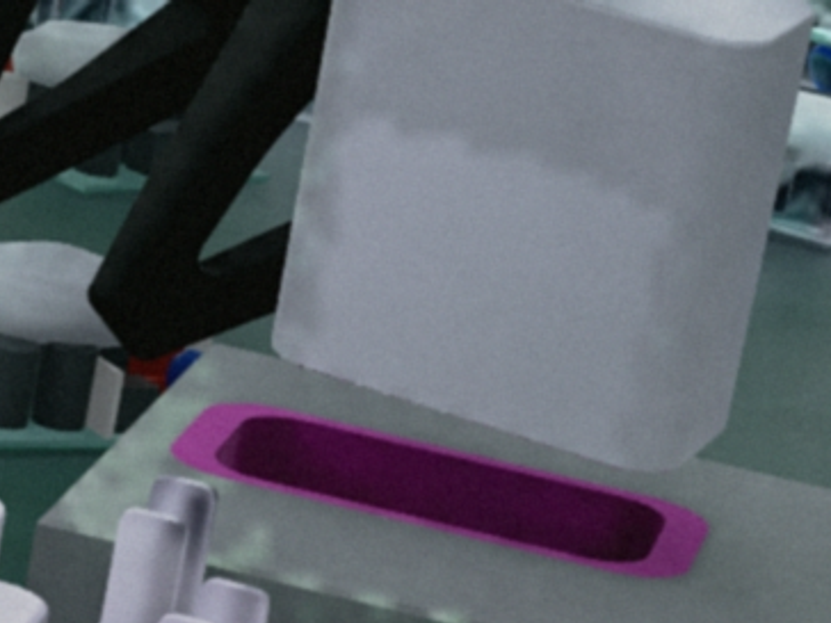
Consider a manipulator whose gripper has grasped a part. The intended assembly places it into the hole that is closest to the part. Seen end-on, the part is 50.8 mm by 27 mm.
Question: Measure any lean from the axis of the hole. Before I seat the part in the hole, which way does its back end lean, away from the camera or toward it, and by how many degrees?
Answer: Toward the camera, by 5.1 degrees.

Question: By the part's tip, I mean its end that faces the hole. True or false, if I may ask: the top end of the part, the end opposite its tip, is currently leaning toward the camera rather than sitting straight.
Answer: True

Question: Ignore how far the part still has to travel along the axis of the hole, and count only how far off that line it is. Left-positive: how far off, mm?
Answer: -4 mm

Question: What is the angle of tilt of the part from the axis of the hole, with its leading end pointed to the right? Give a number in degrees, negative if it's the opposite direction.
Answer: 0.3

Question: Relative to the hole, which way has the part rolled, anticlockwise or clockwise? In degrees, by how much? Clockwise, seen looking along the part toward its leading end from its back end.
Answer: 11.1° clockwise

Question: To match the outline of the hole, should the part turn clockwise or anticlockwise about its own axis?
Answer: anticlockwise

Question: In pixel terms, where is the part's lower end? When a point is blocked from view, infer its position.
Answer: [498, 385]

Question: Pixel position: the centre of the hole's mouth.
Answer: [442, 487]

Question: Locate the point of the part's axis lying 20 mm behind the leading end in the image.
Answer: [530, 224]

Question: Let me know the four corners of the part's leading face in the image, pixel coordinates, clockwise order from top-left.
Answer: [252, 352], [345, 293], [740, 418], [661, 483]

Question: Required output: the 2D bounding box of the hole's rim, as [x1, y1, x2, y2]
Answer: [202, 408, 673, 571]

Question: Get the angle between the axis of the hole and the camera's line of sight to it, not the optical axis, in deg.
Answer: 73.6

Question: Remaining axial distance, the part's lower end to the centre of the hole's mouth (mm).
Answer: 14 mm

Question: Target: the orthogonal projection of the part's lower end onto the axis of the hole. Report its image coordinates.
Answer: [464, 376]

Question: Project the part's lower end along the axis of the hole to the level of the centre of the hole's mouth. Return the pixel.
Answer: [475, 496]

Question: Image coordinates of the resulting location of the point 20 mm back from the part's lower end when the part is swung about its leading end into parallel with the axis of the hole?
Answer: [532, 220]
